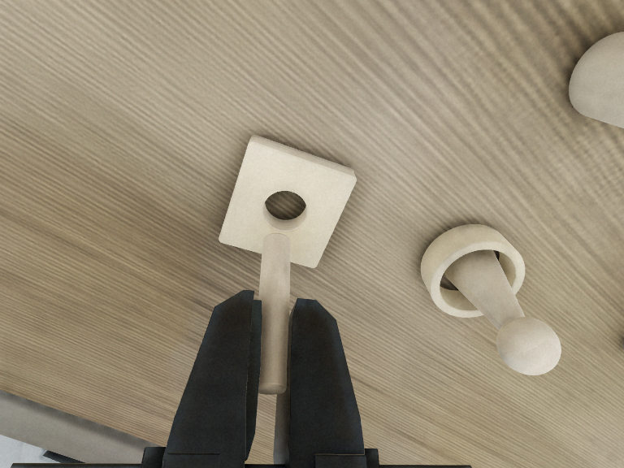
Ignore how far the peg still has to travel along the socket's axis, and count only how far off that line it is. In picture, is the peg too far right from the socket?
No
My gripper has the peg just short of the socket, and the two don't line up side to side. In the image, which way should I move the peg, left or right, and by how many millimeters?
Right, 2.2 mm
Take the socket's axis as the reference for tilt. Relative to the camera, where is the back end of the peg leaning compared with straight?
Away from the camera
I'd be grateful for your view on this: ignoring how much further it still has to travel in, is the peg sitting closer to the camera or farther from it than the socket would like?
closer
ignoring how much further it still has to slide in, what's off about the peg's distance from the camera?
it's too close
